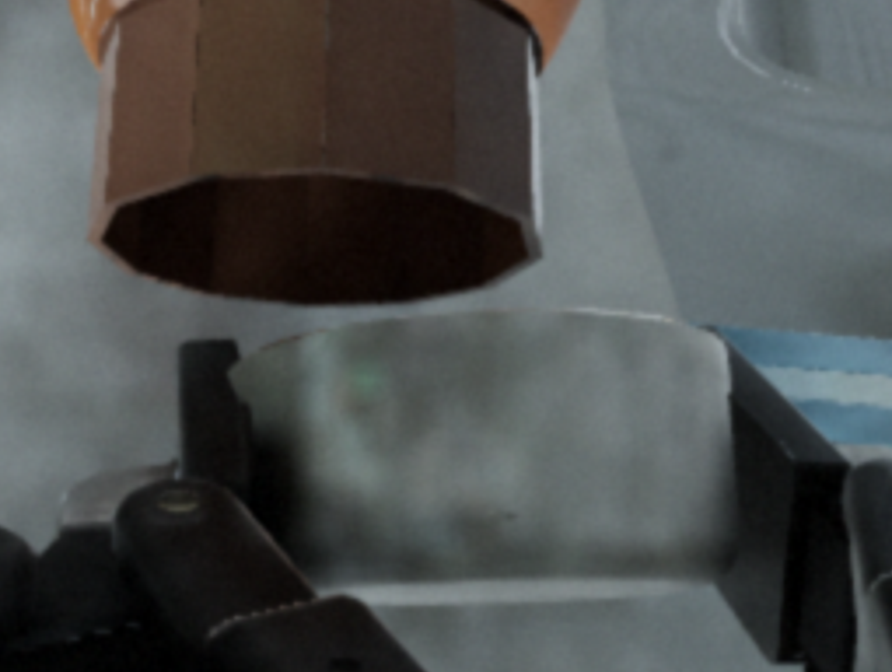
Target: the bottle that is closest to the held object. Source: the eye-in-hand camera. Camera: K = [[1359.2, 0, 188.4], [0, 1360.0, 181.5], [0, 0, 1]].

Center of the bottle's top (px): [310, 250]
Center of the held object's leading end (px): [468, 368]
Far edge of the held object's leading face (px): [457, 412]
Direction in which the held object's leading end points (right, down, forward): [-0.01, -0.94, 0.34]
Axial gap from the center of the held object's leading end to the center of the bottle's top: 8.9 mm
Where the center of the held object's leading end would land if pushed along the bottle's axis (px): [466, 291]
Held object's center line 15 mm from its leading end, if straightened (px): [470, 505]
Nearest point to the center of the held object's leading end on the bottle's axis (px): [308, 332]
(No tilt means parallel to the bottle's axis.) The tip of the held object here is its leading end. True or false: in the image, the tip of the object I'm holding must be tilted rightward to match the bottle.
True
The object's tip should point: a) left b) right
b
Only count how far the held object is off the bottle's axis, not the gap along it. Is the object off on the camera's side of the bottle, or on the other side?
the other side
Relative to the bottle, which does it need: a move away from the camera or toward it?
toward
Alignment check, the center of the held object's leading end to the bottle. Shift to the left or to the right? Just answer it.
Left
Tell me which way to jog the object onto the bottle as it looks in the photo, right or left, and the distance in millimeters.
Left, 17.0 millimeters
